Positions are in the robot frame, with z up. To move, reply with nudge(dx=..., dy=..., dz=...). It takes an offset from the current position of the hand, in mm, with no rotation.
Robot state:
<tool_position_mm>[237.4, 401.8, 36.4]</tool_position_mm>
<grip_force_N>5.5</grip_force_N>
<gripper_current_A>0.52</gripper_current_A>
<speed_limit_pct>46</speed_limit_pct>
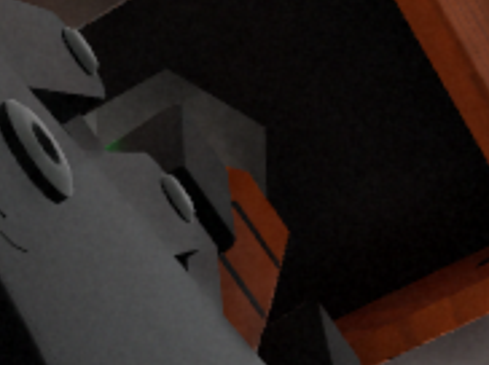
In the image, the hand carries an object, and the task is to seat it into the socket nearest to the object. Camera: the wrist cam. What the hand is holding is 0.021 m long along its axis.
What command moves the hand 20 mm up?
nudge(dx=0.0, dy=0.0, dz=20.0)
